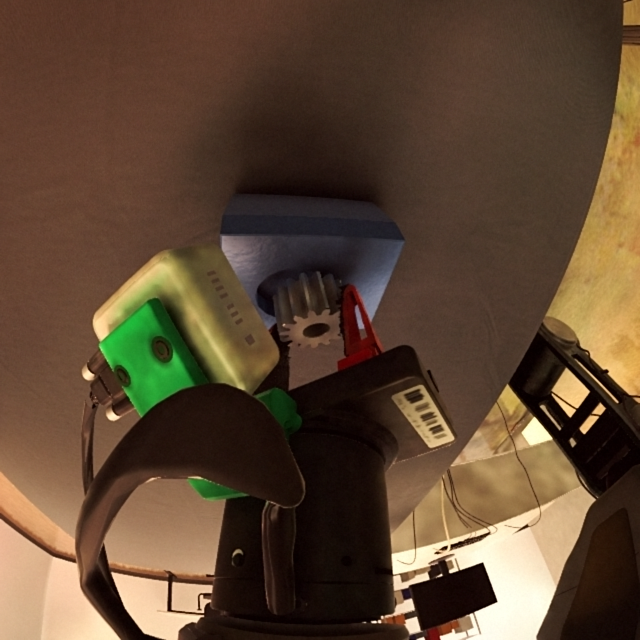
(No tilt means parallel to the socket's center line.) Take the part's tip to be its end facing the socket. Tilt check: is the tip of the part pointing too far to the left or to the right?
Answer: left
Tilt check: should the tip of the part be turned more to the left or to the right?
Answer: right
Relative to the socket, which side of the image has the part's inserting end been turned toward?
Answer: Left
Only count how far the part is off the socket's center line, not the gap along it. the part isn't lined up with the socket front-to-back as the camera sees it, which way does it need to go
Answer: back, away from the camera
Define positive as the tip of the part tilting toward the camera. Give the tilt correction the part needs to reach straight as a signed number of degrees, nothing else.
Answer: -7
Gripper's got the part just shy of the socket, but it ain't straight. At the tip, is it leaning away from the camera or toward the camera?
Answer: Toward
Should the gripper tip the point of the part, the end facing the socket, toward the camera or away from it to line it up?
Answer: Away from it
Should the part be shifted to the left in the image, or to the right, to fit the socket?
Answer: It should be shifted to the left.
